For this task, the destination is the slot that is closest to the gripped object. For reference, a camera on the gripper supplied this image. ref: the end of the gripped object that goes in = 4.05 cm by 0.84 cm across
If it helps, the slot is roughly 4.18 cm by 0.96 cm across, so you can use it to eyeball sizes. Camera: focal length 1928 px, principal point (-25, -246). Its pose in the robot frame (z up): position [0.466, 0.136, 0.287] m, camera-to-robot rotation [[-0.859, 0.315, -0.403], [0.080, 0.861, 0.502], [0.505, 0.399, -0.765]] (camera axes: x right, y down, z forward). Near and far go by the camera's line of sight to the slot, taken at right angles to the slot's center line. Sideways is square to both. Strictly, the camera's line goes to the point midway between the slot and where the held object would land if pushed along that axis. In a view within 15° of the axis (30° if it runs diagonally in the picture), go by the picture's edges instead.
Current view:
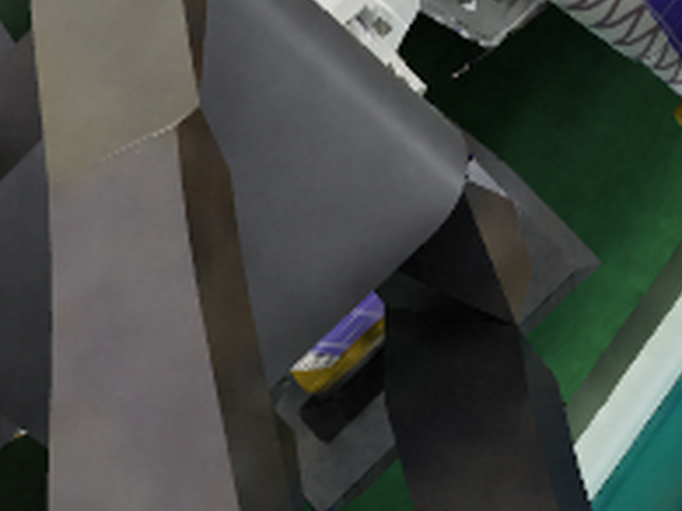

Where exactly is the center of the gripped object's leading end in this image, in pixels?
(378, 319)

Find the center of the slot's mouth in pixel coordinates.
(375, 365)

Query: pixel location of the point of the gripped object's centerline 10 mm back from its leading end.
(366, 316)

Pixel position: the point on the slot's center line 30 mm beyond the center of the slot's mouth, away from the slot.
(337, 378)

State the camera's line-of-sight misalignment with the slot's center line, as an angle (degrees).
16 degrees

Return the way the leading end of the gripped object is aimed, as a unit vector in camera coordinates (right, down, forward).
[0.42, 0.30, 0.85]

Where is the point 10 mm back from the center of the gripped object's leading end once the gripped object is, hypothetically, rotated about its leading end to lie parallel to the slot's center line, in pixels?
(365, 322)

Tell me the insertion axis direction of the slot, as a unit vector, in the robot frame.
[-0.67, 0.64, -0.37]

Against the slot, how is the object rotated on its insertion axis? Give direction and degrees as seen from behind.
Clockwise 2°

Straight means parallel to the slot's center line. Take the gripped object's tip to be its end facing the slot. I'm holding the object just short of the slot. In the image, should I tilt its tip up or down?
Up

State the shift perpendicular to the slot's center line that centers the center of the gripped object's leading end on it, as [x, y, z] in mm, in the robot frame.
[7.5, 9.2, 2.2]

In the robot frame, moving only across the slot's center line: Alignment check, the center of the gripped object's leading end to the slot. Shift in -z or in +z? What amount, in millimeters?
+z, 2.2 mm

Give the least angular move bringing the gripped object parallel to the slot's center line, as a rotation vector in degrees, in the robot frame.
[-4, -1, 6]

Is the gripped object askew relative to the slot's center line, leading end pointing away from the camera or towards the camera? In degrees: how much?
Away, 3 degrees

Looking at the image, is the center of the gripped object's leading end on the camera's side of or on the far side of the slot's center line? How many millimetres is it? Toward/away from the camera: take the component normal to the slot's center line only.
Camera's side, 8.3 mm

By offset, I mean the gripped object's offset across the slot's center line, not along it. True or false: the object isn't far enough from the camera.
True

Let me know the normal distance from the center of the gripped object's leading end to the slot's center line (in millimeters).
12.1 mm
